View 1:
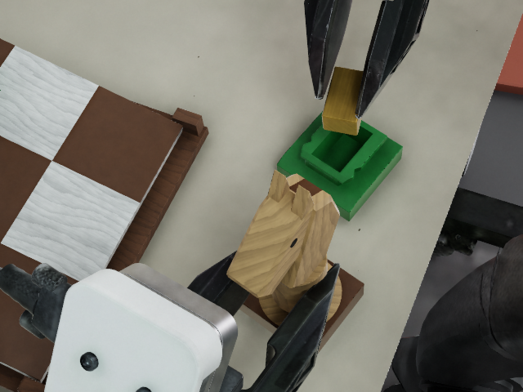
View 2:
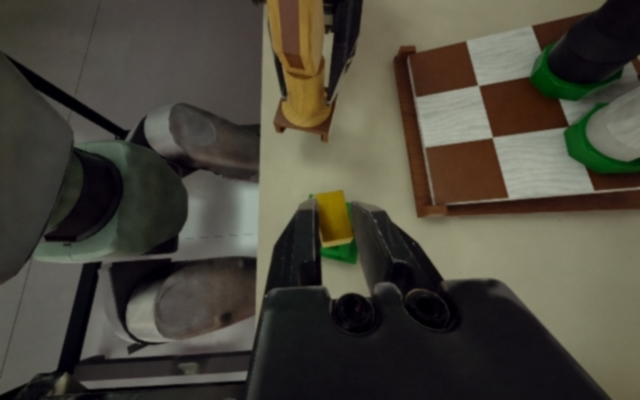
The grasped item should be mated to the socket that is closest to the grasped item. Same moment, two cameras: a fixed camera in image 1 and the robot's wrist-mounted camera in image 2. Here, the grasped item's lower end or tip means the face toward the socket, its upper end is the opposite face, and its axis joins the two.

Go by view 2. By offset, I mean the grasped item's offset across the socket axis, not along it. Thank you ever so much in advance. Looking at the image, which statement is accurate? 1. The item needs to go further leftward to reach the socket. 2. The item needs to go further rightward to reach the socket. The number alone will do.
2
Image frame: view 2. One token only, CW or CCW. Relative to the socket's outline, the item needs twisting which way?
CW
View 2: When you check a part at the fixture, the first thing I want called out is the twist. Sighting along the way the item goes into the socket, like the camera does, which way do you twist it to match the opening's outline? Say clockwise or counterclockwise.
clockwise
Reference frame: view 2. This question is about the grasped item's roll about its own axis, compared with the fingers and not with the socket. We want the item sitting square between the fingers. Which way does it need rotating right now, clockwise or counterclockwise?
It needs rotating clockwise, by 8°.
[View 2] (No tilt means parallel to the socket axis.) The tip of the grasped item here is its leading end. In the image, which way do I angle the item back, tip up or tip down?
Tip up
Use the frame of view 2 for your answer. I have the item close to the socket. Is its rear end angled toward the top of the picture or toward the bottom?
Top
